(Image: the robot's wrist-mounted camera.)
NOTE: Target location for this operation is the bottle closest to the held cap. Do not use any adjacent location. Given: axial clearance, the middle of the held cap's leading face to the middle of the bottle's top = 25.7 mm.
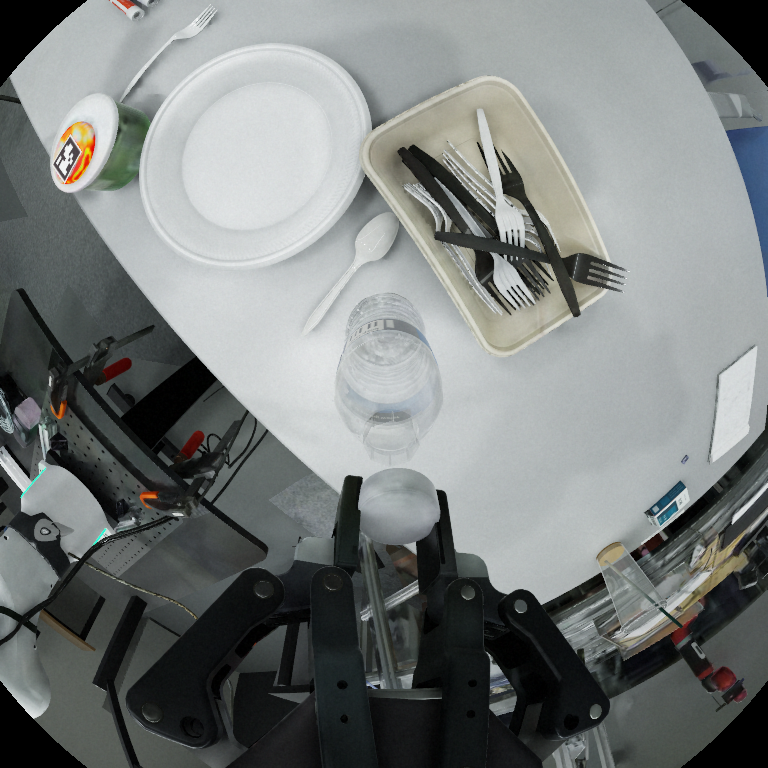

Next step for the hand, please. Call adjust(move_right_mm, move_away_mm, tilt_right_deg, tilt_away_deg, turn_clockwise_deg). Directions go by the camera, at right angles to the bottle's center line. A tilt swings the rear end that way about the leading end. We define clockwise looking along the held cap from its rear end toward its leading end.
adjust(-0.7, -6.2, 0, 1, 0)

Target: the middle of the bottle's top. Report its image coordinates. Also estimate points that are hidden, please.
[391, 444]

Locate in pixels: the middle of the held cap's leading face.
[396, 497]

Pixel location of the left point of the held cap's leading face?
[357, 499]

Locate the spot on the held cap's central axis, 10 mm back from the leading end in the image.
[398, 516]

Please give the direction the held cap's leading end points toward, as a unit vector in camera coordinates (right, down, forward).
[-0.01, -0.40, 0.91]

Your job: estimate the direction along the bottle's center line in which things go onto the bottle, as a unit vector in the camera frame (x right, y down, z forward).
[-0.01, -0.42, 0.91]

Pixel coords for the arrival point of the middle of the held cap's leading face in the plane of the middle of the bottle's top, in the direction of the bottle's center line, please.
[394, 456]

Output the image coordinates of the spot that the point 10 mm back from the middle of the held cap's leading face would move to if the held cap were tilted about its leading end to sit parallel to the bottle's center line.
[398, 516]
